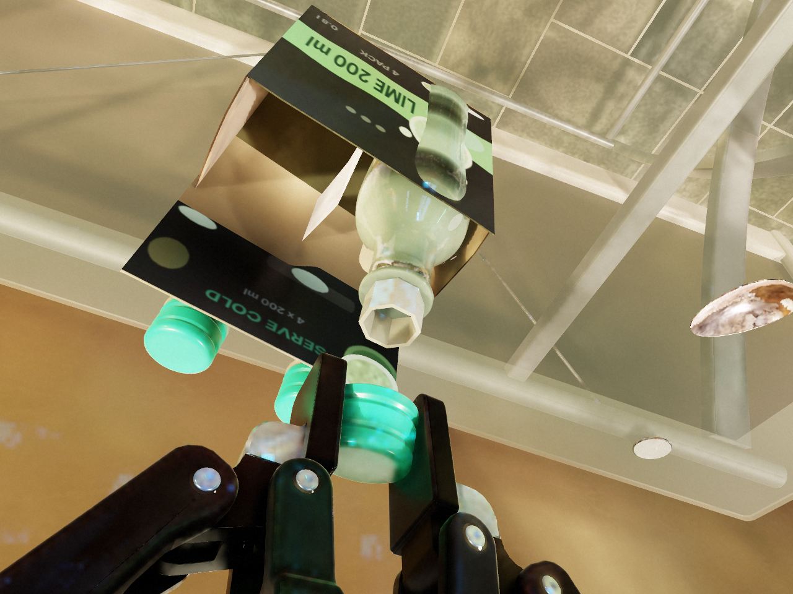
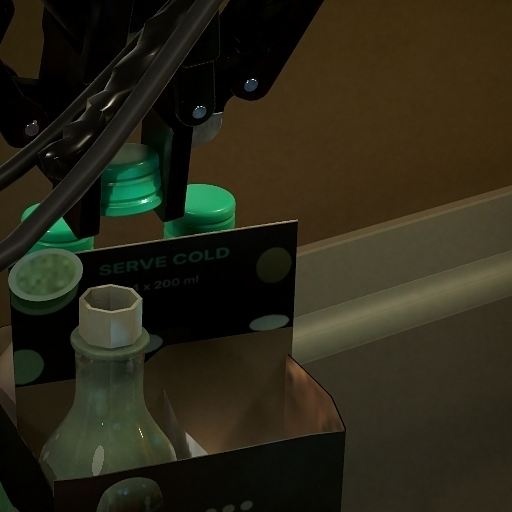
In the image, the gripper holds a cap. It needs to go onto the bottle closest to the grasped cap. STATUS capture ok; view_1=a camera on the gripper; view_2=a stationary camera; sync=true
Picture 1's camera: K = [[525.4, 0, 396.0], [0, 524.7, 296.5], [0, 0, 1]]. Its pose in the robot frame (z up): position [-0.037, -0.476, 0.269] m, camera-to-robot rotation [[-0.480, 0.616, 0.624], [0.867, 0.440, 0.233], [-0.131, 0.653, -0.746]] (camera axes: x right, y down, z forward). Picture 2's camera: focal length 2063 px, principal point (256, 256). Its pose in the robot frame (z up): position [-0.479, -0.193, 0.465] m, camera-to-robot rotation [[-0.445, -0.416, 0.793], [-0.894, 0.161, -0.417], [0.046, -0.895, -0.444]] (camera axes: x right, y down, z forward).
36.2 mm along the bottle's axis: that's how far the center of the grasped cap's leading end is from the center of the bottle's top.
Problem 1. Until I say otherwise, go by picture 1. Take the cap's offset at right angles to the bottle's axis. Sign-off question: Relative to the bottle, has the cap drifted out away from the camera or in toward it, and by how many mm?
In toward the camera, 4.5 mm
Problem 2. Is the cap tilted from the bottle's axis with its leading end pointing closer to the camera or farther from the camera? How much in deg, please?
9° closer
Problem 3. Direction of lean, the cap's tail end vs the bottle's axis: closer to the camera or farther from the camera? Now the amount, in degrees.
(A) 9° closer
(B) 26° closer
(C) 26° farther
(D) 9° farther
D
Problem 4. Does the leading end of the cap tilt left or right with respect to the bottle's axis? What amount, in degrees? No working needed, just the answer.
0°
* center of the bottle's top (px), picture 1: (389, 326)
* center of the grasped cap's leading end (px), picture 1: (372, 407)
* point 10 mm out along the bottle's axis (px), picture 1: (385, 348)
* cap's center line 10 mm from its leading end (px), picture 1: (365, 441)
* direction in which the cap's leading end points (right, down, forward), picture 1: [0.15, -0.76, 0.63]
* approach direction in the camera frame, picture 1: [0.13, -0.65, 0.75]
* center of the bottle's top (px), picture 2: (110, 298)
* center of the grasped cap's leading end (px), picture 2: (122, 203)
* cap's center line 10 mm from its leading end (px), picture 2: (120, 174)
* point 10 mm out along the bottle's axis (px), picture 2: (111, 271)
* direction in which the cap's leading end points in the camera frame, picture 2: [0.07, 0.94, 0.35]
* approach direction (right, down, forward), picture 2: [-0.05, 0.89, 0.44]
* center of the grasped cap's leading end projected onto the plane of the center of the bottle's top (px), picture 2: (120, 302)
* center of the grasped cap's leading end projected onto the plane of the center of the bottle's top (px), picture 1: (390, 317)
